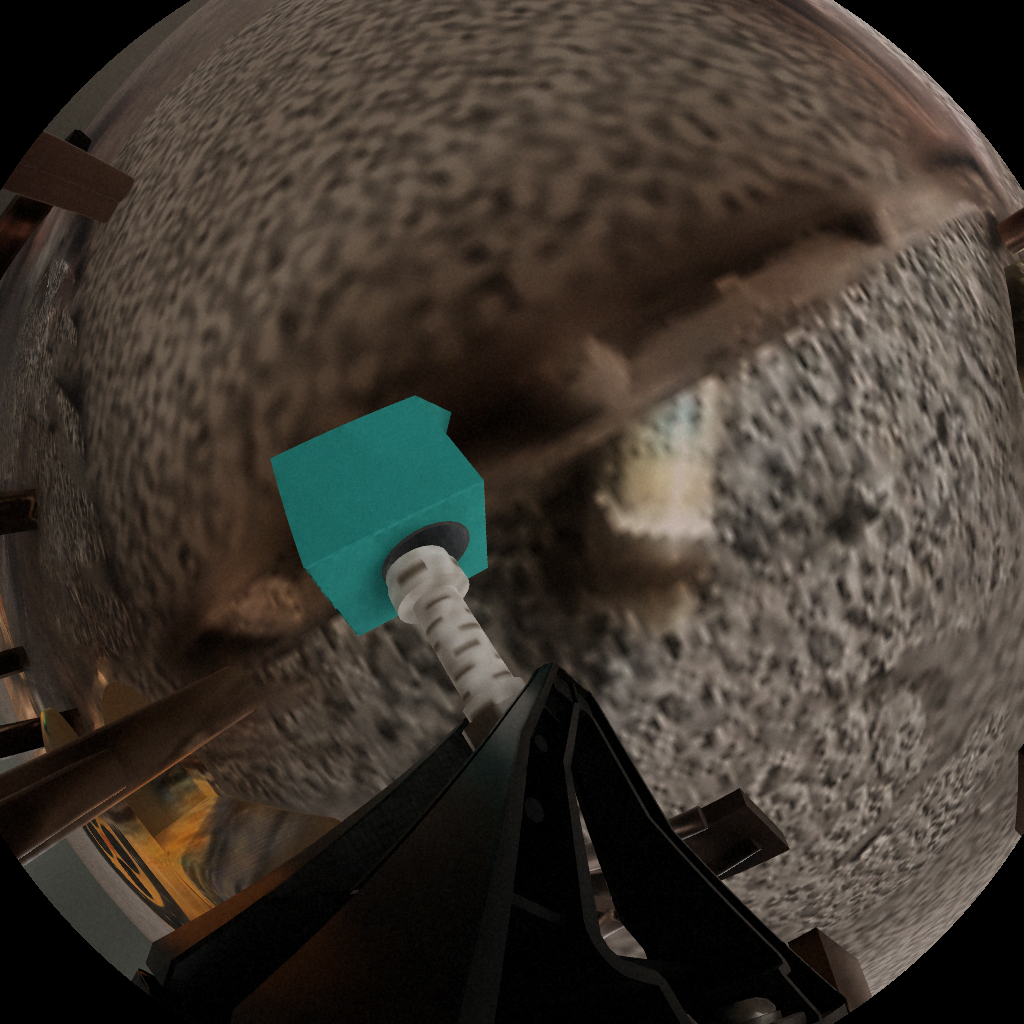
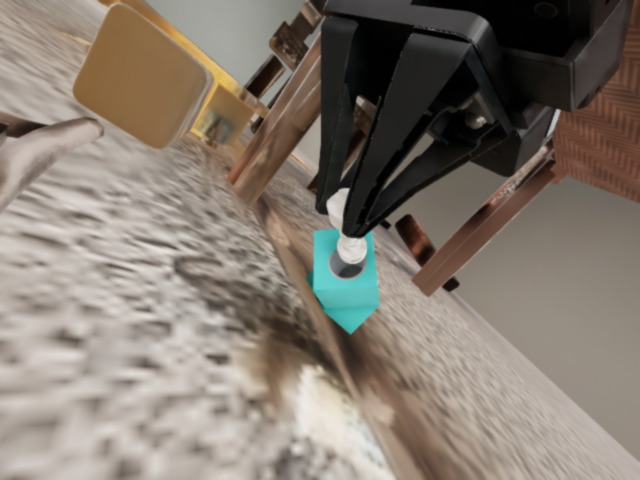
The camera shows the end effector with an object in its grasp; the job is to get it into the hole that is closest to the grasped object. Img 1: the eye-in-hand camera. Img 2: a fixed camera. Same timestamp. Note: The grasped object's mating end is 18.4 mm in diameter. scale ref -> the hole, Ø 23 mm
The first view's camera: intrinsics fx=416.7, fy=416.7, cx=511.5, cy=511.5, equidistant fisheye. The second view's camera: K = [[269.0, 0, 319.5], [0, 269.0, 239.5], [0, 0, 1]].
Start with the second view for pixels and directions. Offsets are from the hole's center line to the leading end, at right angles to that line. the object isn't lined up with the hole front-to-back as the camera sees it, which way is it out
back, away from the camera
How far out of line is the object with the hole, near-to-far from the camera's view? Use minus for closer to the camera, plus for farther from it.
+3.4 mm
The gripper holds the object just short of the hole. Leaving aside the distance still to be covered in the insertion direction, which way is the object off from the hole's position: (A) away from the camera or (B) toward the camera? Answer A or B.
A
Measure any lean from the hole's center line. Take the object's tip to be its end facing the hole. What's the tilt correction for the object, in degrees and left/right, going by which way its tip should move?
3° right
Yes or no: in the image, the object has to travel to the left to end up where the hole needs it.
Yes
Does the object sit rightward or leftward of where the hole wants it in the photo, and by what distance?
Rightward, 5.3 mm
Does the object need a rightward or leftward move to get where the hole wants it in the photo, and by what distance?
Leftward, 5.3 mm
